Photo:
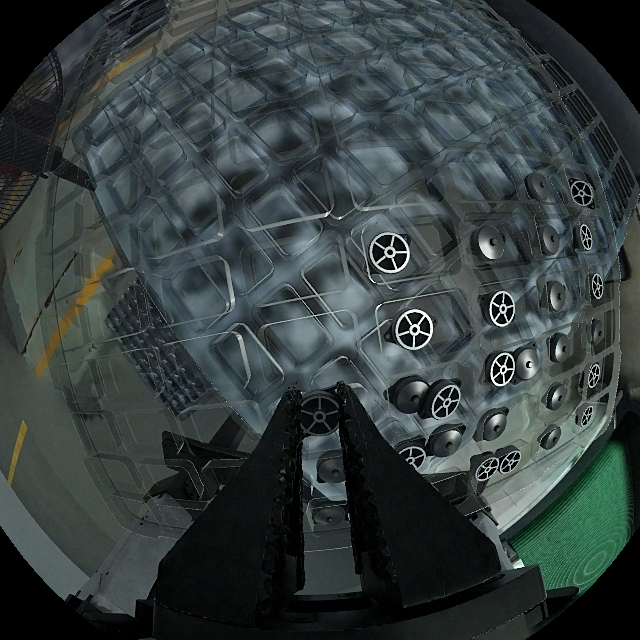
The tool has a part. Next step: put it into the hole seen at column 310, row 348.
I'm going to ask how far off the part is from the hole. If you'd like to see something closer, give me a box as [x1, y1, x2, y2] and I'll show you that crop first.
[150, 250, 400, 500]
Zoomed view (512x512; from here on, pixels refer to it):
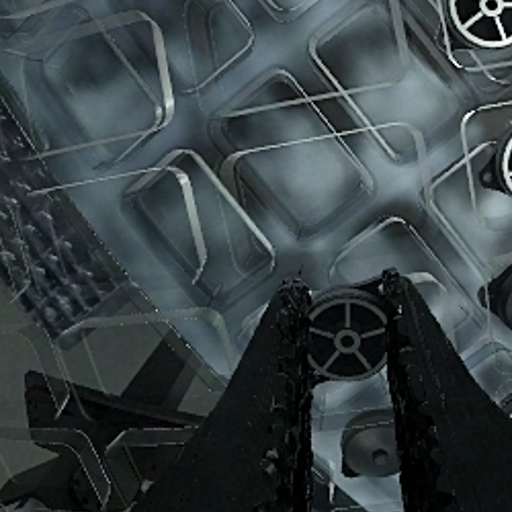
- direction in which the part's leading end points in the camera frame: [0.00, -0.02, 1.00]
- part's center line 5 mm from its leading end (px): (347, 338)
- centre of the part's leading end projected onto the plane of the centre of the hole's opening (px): (347, 320)
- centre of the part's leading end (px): (347, 328)
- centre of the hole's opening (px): (328, 202)
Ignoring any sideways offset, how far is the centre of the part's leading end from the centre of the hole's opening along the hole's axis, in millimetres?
Can't tell exactly when looking along the axis: roughly 1 to 12 mm. A side view would settle it.
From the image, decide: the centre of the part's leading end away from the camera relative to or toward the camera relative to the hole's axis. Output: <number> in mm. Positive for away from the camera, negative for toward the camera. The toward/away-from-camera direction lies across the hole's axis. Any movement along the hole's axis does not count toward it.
24.8
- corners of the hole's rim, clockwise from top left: (212, 155), (422, 116), (443, 246), (240, 282)
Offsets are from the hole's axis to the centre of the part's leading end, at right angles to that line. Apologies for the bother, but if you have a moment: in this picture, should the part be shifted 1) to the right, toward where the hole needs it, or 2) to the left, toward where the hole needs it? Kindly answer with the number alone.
2
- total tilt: 4°
